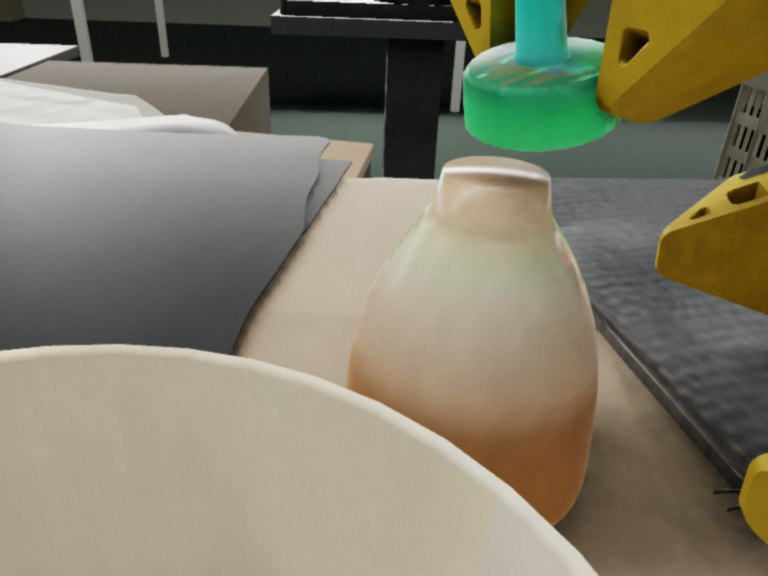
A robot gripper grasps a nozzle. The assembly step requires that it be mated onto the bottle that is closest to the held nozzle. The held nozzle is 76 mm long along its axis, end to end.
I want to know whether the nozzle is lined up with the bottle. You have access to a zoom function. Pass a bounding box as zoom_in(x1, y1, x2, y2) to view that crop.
zoom_in(320, 0, 640, 320)
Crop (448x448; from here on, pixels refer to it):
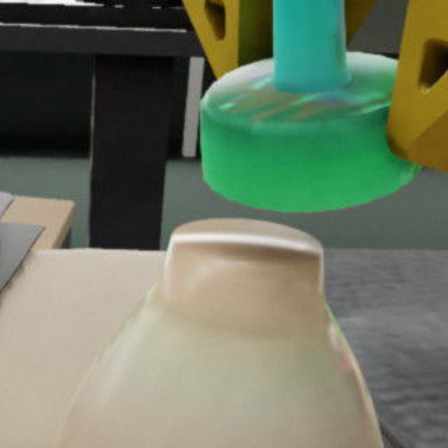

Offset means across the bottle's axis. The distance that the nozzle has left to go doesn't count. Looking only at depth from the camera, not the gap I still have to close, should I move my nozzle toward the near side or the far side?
Toward the far side.

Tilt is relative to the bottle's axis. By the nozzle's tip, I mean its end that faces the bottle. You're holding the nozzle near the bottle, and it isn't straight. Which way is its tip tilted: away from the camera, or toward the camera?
away

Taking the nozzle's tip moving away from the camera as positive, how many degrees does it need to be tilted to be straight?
-11°

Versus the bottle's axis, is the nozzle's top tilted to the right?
no

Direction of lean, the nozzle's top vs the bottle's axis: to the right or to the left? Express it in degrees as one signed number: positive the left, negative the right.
+8

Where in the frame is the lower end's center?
(309, 166)

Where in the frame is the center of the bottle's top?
(246, 240)

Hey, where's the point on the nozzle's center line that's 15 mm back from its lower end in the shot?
(310, 65)

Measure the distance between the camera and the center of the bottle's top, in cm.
14.5 cm

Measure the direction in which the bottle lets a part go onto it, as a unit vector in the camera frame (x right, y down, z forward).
[-0.04, 0.87, 0.48]

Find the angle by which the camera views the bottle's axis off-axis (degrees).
72

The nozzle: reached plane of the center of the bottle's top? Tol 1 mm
no

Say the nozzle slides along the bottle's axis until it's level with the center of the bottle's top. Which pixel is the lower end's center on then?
(296, 248)
